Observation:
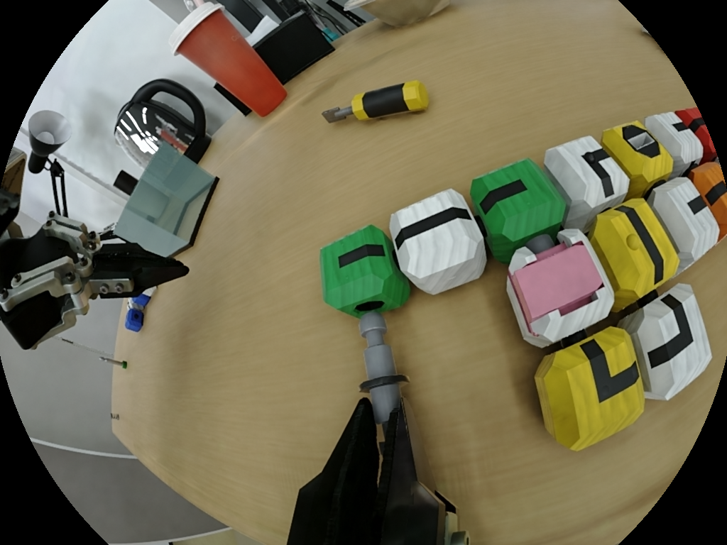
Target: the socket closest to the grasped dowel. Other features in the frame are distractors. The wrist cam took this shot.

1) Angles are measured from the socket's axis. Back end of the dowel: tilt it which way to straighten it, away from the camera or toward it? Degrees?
Away from the camera, 8°
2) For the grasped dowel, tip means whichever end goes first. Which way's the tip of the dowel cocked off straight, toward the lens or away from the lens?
Away
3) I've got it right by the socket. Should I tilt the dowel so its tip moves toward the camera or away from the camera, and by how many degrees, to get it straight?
Tip toward the camera, 8°
